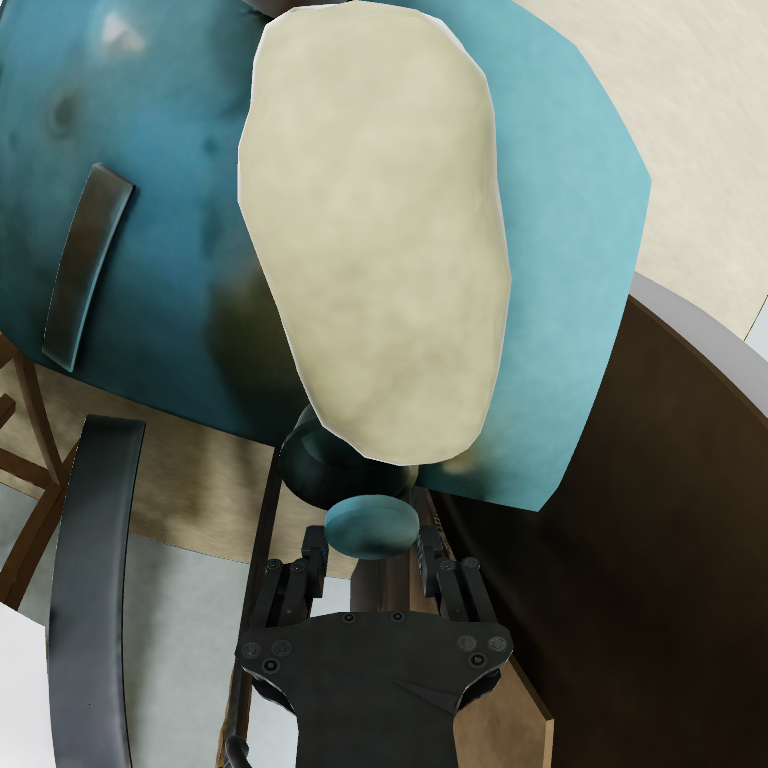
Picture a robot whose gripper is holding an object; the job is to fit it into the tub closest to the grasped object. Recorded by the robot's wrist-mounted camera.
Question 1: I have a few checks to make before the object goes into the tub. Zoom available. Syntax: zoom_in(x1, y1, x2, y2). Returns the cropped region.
zoom_in(240, 320, 520, 600)
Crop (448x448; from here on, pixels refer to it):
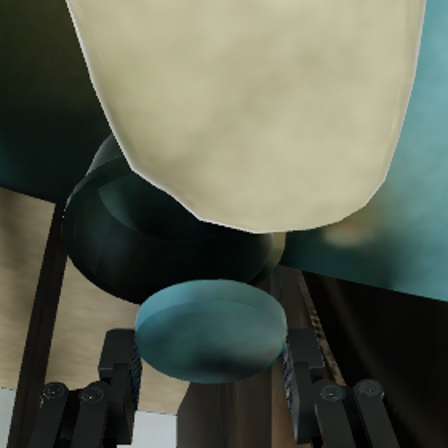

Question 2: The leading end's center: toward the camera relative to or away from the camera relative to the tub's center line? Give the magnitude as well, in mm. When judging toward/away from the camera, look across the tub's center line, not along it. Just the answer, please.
away, 4.1 mm

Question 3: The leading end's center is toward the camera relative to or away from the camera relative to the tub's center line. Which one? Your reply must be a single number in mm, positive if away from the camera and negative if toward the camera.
4.1

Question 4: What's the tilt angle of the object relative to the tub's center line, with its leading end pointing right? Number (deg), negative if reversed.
0

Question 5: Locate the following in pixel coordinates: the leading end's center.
(210, 319)

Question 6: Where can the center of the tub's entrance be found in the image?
(172, 243)

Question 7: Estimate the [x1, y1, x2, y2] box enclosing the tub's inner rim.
[74, 168, 273, 302]

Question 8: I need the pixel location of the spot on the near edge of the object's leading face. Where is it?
(213, 275)

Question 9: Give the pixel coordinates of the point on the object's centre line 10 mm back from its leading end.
(211, 347)

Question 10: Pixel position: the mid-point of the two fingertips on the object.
(211, 347)

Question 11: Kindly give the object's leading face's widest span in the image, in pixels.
145 px

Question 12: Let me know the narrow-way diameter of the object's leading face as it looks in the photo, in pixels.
81 px

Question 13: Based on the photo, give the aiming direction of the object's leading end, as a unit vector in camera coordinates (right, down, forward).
[-0.03, -0.58, 0.81]

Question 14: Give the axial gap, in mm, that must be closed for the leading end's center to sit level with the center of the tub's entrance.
26.7 mm

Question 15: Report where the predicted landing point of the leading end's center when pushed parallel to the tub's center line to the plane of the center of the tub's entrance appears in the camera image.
(209, 252)

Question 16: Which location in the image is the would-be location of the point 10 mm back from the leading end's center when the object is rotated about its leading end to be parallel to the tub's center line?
(211, 347)
